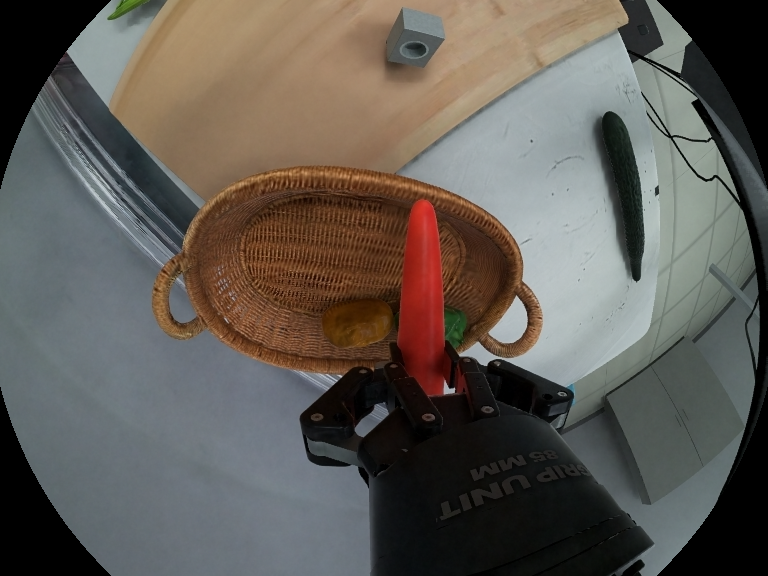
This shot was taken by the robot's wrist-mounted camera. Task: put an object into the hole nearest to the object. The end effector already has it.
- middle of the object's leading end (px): (422, 199)
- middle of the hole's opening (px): (414, 50)
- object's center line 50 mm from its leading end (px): (424, 274)
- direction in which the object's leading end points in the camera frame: [-0.04, -0.97, -0.25]
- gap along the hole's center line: 128.6 mm
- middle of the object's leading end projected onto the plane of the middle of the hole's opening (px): (412, 52)
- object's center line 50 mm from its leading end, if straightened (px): (424, 276)
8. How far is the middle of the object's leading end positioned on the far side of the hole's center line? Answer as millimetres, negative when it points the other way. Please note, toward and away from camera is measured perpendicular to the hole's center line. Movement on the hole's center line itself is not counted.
2.4
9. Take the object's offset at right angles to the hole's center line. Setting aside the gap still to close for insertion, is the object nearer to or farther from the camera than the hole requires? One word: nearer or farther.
farther
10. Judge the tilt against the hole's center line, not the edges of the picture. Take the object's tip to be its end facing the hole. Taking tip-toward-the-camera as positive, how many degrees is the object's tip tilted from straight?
9 degrees
